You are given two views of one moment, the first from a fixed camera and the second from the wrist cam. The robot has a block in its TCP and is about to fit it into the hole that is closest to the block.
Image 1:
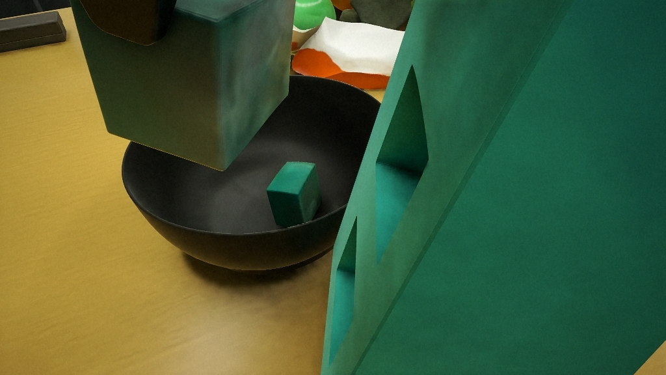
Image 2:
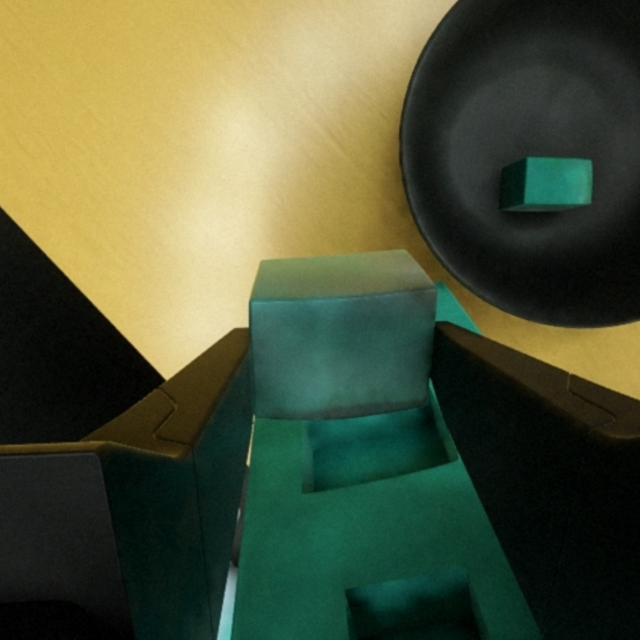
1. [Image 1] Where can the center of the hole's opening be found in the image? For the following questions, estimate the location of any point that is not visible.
[395, 161]
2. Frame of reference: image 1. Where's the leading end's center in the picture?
[268, 69]
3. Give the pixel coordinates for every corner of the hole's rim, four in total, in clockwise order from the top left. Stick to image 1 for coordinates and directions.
[414, 56], [429, 158], [375, 273], [375, 162]
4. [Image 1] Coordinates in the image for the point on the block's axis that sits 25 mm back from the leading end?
[164, 39]
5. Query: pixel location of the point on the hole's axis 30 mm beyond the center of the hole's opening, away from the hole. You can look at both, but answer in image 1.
[285, 137]
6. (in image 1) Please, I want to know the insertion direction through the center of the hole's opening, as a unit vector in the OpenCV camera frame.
[0.98, 0.20, 0.08]
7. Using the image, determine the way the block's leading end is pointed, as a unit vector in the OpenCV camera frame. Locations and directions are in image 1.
[0.95, 0.30, -0.10]
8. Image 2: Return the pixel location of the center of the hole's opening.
[371, 433]
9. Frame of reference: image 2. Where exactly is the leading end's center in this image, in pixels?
[336, 383]
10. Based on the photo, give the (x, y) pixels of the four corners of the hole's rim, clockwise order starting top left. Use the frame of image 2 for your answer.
[300, 410], [428, 384], [464, 464], [302, 495]
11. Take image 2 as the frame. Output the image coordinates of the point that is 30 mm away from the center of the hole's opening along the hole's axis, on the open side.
[353, 353]
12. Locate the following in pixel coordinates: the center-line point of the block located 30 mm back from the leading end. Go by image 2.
[334, 271]
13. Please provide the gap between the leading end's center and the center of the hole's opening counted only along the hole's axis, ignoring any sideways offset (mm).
35.4 mm
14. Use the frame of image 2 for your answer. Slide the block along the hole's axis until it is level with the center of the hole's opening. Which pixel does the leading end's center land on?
[362, 488]
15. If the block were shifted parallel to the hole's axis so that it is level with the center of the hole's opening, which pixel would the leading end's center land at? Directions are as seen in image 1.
[425, 105]
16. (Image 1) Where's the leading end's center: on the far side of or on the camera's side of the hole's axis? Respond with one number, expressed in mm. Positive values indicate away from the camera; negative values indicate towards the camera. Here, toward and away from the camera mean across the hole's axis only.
-16.4
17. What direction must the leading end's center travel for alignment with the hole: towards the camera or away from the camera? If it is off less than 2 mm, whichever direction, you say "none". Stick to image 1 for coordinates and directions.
away
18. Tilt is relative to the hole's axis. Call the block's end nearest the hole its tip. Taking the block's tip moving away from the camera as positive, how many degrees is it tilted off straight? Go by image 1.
-11°
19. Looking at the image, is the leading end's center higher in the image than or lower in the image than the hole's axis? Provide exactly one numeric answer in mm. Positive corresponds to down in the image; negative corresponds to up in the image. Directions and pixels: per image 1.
-14.7
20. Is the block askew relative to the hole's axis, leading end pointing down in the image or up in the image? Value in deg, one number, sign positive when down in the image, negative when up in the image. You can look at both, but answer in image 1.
4
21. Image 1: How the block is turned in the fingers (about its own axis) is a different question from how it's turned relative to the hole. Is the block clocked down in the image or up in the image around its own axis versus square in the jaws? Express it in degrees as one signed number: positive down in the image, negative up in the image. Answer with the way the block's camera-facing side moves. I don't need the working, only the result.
1
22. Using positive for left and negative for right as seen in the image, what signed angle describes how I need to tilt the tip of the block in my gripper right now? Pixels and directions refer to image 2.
-12°
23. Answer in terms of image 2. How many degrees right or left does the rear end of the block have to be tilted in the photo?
12° left.
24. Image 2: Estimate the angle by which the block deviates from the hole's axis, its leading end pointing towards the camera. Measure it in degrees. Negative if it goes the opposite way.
2
